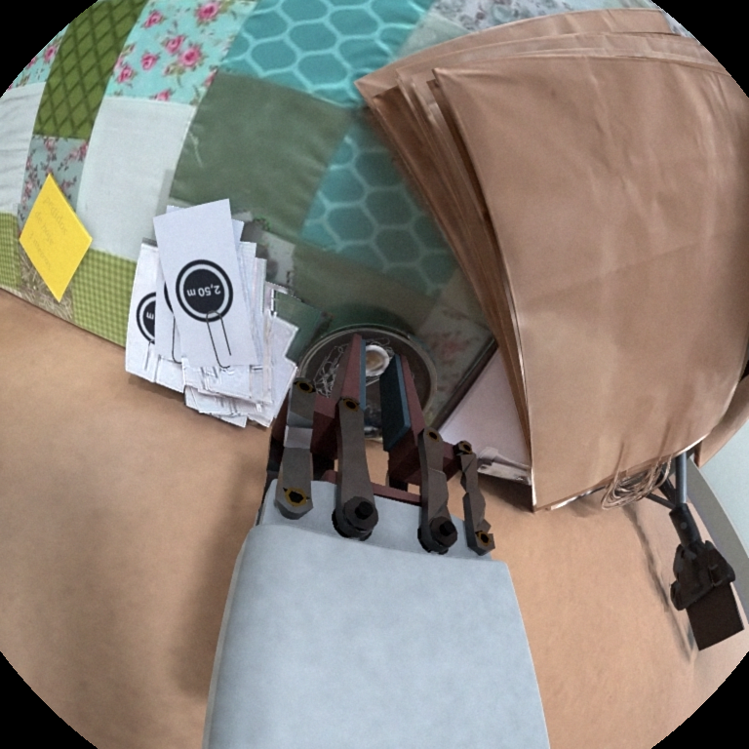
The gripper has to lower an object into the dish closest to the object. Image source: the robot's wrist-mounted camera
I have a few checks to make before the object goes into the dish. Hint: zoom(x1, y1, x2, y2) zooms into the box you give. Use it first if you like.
zoom(180, 220, 560, 600)
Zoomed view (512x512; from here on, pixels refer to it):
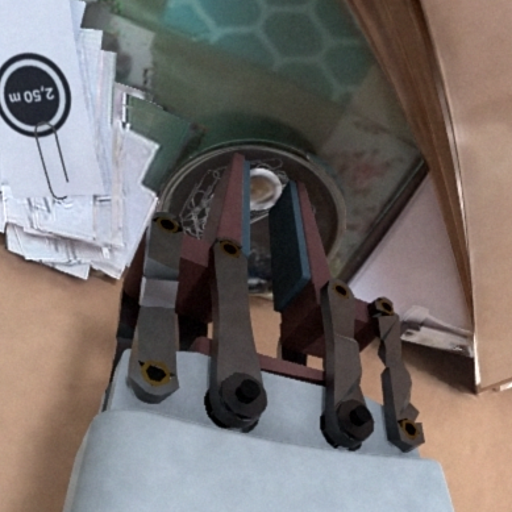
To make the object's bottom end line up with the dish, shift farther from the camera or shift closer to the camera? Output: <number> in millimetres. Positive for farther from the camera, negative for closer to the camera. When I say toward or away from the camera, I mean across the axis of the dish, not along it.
25.0
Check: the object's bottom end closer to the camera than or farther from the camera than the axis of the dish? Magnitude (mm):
Closer, 25.0 mm
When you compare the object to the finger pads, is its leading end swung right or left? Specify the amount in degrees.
Hard to tell from this view: somewhere between 15.0° left and 50.0° right. A closer look or another angle would help.
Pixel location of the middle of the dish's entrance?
(251, 229)
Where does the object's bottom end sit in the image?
(258, 188)
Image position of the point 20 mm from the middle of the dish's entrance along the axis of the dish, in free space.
(251, 258)
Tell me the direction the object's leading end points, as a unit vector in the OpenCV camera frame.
[-0.02, -0.56, 0.83]
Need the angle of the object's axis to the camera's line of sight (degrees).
31.8°
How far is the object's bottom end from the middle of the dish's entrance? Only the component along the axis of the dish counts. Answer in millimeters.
3.2 mm
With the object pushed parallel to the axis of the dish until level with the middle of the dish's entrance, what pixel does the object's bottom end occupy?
(258, 184)
